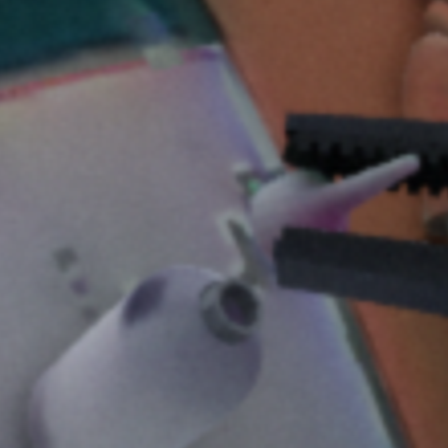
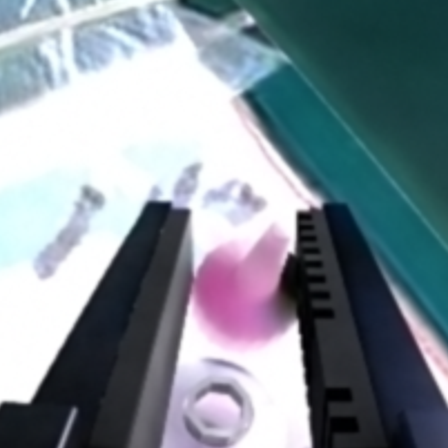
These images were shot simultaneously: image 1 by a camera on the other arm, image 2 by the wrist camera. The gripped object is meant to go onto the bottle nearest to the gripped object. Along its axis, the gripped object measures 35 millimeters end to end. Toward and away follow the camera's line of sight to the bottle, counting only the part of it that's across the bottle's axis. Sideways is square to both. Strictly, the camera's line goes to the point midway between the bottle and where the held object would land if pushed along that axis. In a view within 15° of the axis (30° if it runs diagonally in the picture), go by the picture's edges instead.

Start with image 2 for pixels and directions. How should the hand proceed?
Swing the gripped object's rear end 3° left and 12° away from the camera, pivoting on its leading end. Move the gripped object 8.1 mm towards the camera. Then slide it straight on.
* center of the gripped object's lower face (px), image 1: (279, 229)
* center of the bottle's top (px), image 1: (239, 305)
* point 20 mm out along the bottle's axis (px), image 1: (291, 267)
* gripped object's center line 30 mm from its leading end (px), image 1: (395, 172)
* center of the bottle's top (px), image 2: (218, 405)
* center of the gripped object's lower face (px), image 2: (241, 303)
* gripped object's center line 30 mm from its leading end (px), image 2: (272, 240)
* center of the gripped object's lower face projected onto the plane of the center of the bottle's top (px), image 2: (227, 367)
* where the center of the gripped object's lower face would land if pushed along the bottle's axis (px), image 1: (207, 285)
